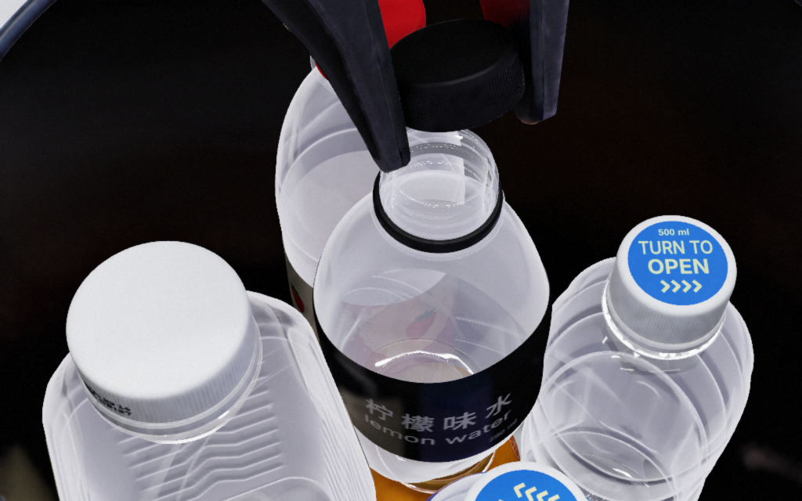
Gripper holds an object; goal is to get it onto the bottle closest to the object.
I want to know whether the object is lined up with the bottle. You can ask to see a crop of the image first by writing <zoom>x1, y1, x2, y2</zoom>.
<zoom>330, 30, 590, 290</zoom>
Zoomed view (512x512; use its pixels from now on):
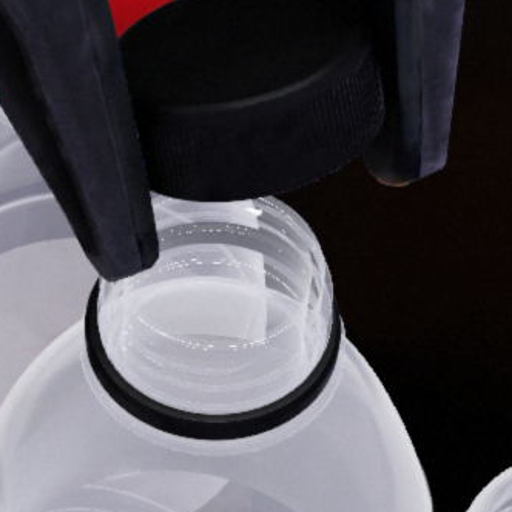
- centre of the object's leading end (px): (251, 129)
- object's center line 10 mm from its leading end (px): (235, 50)
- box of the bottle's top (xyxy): [110, 181, 324, 351]
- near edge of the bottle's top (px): (210, 351)
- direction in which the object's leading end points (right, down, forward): [0.21, 0.78, 0.60]
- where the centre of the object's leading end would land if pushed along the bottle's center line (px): (245, 205)
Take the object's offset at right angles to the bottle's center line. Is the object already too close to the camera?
No
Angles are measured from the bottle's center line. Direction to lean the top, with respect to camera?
Toward the camera.
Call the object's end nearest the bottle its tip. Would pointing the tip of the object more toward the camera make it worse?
Yes
